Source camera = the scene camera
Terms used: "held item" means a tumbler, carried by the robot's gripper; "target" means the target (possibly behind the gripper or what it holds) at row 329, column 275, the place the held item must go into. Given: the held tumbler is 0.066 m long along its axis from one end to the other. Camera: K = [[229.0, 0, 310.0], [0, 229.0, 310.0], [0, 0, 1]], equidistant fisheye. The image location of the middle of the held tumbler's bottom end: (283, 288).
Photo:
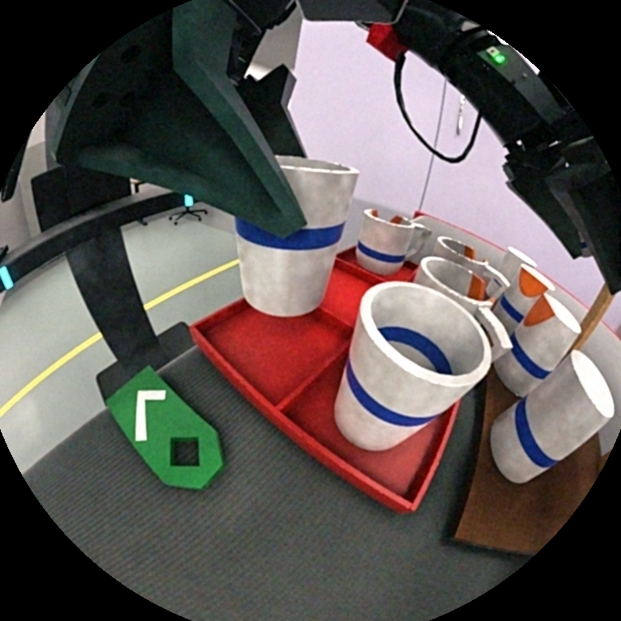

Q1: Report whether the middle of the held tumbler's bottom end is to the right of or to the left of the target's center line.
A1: Right
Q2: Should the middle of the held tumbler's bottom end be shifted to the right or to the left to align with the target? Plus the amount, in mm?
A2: 4 mm left
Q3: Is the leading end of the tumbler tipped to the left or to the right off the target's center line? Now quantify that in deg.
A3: 1° left
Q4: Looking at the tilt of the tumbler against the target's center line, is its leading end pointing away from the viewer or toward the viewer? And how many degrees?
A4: 3° away
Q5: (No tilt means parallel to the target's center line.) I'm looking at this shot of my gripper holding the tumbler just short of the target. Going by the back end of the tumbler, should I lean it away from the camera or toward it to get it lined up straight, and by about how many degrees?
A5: Away from the camera, 3°
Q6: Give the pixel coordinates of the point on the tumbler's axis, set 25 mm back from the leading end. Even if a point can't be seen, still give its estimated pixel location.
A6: (287, 247)
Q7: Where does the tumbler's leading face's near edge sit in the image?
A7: (283, 317)
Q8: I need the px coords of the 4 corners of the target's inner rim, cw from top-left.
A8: (194, 326), (277, 283), (357, 330), (275, 407)
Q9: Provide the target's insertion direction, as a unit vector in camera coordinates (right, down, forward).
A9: [-0.11, 0.78, 0.62]
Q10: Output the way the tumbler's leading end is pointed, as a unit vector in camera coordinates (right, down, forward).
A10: [-0.13, 0.74, 0.66]
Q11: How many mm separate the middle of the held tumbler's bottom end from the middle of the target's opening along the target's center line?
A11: 30 mm
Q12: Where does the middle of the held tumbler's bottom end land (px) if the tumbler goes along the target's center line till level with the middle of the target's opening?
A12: (282, 329)
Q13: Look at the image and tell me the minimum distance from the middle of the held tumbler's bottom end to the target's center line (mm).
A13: 4
